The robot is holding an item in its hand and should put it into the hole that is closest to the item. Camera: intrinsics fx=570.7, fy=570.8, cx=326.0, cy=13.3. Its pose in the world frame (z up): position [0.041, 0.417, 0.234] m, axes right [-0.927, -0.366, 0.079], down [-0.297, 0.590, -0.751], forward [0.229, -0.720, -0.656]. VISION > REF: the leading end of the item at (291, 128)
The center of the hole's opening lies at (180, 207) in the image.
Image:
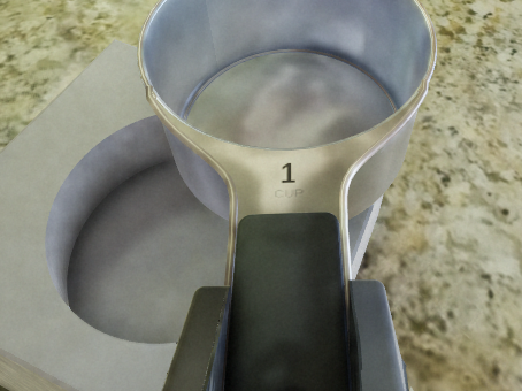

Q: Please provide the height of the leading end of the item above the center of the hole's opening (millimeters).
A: 18 mm

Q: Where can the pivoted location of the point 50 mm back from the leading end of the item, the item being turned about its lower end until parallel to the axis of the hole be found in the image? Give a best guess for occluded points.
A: (298, 21)

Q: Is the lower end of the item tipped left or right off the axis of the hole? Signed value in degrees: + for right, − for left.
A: 3.1

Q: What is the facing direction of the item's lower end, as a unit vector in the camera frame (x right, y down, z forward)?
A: [-0.02, 0.76, 0.65]

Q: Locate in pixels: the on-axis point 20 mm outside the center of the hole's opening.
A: (174, 174)

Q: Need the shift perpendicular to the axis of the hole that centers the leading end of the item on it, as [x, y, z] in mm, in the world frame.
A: [25.5, 33.0, 0.0]

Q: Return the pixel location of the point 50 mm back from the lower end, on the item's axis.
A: (288, 20)

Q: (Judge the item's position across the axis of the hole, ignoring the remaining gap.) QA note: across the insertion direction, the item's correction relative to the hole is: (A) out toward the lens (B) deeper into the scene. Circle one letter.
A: A

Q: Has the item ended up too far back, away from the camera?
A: Yes

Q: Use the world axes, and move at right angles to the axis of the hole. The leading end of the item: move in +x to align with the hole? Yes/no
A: Yes

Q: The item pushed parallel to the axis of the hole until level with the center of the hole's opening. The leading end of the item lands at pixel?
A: (289, 158)

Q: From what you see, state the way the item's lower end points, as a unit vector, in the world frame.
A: [-0.05, -0.01, -1.00]

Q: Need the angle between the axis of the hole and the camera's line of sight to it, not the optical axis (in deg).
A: 31.1°

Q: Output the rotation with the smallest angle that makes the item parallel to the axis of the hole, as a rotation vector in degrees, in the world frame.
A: [1, -3, 0]
